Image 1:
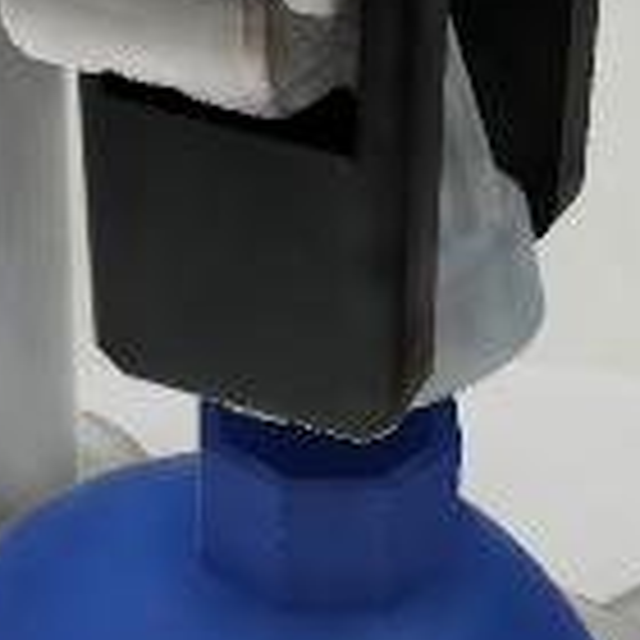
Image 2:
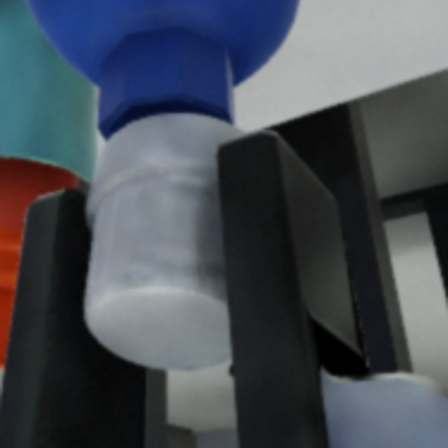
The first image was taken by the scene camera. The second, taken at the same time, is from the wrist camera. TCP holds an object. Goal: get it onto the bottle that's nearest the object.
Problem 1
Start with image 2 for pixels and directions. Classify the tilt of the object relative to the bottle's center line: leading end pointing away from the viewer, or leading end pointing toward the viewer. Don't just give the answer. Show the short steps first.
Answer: If it were straight, the object would be seen about 62° from end-on
It's seen about 47° from end-on
Its back end leans 62 - 47 = 15° toward the viewer, so its leading end points away from the viewer
Answer: away

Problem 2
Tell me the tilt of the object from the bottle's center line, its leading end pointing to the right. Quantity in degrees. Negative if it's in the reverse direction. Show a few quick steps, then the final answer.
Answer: Leading end at (185, 179)
20 mm back along its center line: (168, 304)
If it were straight, that would be at (189, 325)
The difference has a component of 20.0 px to the left
At about 8.43 px/mm, that's 20.0 / 8.43 = 2.4 mm
Its back end leans asin(2.4 / 20) = 7° that way, so its leading end points to the right
Answer: +7

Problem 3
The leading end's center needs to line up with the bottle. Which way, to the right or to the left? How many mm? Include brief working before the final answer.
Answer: Leading end at (185, 179), bottle at (168, 134)
Gap along the axis ≈ 6.2 mm
Pushed straight on, it lands at (184, 140)
Its miss has a component of 16.3 px to the right
Scale that way ≈ 7.11 px/mm
Offset = 16.3 / 7.11 = 2.3 mm
Answer: 2.3 mm left

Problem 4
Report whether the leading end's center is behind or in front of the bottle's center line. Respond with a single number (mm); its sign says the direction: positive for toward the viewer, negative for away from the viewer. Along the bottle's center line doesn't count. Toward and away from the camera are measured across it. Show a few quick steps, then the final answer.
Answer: Image 2: leading end at (185, 179), bottle at (168, 134)
Image 1: leading end at (375, 341), bottle at (331, 411)
Let g be the gap along the axis, d the offset away from image 2's camera, and s the offset to the right in image 2
s ≈ 2.3 mm
In image 2 it looks 6.1 mm out along the axis: 0.85 g + 0.53 d - 0.01 s = 6.1
In image 1 it looks 5.1 mm out along the axis: 0.81 g - 0.46 d + 0.36 s = 5.1
Solving: g = 6.2 mm, d = 1.6 mm
Answer: -1.6
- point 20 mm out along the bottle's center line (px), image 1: (342, 168)
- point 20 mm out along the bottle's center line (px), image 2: (169, 271)
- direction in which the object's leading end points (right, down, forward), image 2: [0.14, -0.68, 0.72]
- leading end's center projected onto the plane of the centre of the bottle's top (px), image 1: (371, 412)
